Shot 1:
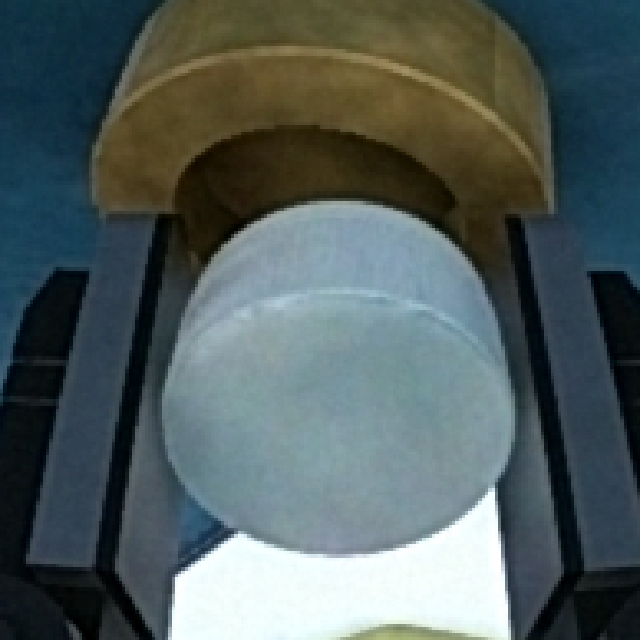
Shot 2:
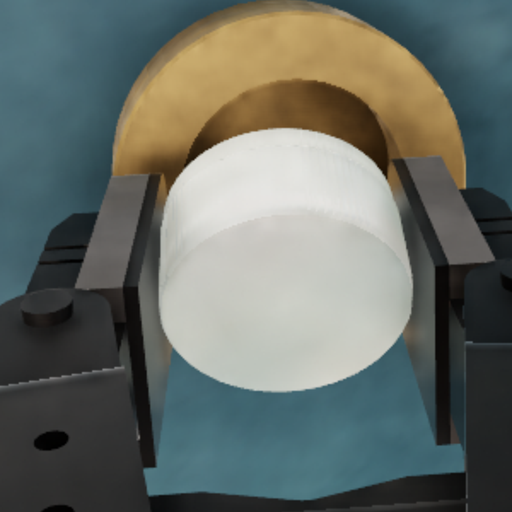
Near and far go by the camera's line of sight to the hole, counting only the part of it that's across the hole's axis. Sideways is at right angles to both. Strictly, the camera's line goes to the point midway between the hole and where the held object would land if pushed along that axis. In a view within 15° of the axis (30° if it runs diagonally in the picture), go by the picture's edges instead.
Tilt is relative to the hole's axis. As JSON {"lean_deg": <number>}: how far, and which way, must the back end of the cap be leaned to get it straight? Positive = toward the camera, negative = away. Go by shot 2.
{"lean_deg": 20}

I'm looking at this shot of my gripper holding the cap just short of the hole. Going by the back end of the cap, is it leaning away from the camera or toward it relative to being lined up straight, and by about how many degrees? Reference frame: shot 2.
Away from the camera, 20°

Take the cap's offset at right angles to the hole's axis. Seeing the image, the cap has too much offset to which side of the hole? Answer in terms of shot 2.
The left

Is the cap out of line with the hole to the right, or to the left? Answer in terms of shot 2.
left

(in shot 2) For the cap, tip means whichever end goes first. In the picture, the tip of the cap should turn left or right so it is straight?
left

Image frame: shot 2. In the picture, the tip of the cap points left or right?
right
